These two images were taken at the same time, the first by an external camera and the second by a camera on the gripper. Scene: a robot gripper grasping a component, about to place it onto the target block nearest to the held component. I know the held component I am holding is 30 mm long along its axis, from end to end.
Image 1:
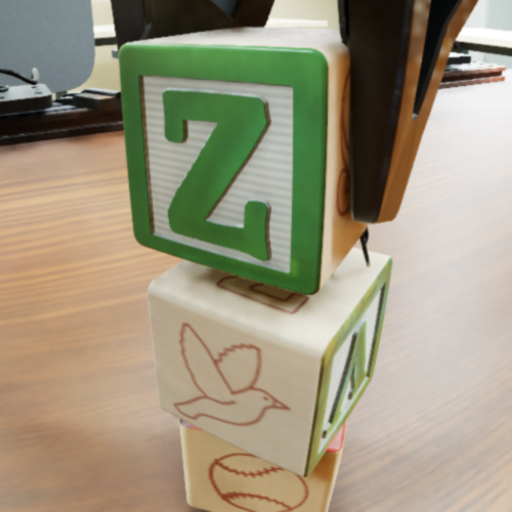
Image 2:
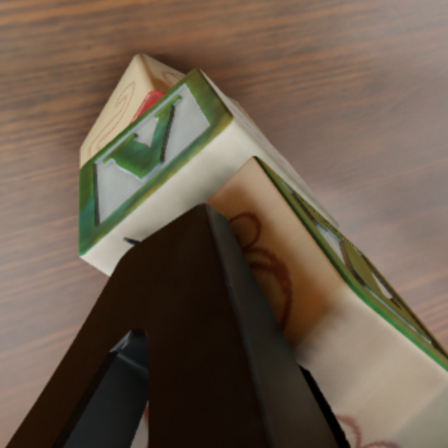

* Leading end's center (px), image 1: (267, 228)
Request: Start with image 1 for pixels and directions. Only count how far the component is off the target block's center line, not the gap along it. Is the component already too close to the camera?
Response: No
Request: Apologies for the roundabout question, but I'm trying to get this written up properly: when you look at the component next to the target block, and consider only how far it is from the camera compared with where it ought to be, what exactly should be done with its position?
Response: Move it closer to the camera
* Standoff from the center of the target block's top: 6.6 mm
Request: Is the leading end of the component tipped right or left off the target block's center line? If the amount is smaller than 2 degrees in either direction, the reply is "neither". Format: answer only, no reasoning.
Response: neither
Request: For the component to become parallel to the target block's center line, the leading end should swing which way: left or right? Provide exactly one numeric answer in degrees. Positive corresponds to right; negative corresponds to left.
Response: -1
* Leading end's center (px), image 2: (243, 280)
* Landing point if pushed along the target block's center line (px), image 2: (232, 254)
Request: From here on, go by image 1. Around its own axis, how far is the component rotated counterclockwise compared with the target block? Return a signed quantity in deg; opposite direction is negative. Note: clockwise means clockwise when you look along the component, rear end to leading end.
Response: 2
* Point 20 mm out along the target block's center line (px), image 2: (263, 334)
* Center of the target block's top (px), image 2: (225, 244)
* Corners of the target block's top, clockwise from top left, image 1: (144, 281), (245, 217), (395, 253), (326, 350)
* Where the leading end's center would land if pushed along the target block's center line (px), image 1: (266, 264)
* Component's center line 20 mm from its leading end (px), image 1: (267, 105)
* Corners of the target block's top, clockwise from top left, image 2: (75, 259), (233, 117), (344, 231), (217, 351)
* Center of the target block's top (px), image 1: (277, 270)
